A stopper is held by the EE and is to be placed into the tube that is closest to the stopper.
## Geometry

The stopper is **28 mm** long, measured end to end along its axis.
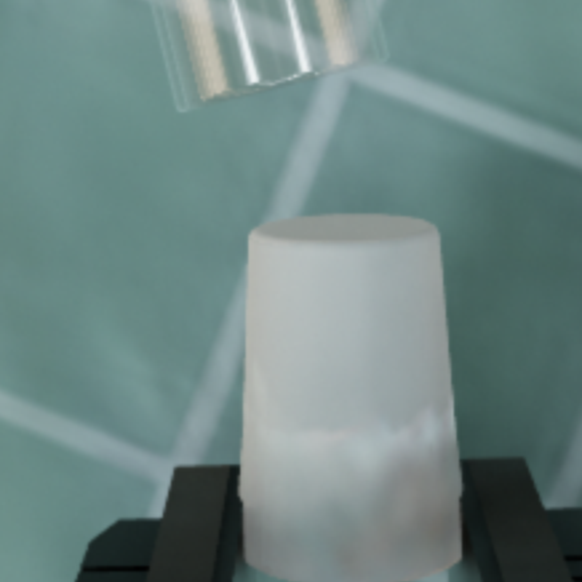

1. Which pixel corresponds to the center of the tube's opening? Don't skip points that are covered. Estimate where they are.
[283, 85]

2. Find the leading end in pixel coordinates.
[343, 226]

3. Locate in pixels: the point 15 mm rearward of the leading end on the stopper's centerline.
[347, 400]

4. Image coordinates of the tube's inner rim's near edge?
[282, 85]

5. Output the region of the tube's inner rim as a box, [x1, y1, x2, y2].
[186, 61, 380, 109]

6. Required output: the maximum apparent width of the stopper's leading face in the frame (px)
191

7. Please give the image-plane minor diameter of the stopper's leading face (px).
28

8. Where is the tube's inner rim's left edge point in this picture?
[186, 109]

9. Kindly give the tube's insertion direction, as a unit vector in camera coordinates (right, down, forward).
[-0.24, -0.97, -0.05]

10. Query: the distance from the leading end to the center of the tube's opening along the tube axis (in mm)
12.7

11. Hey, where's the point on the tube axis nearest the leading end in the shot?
[316, 220]

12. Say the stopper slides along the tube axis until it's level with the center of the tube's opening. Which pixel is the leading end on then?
[307, 78]

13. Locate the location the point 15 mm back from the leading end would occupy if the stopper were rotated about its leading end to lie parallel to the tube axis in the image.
[385, 398]

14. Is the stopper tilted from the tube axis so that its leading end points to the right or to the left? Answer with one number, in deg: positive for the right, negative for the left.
12

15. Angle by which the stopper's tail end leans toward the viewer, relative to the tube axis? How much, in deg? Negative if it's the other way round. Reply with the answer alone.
-4

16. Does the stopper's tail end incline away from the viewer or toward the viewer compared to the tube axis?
Away

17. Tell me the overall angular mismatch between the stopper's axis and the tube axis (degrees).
13

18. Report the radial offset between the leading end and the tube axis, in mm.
12.7
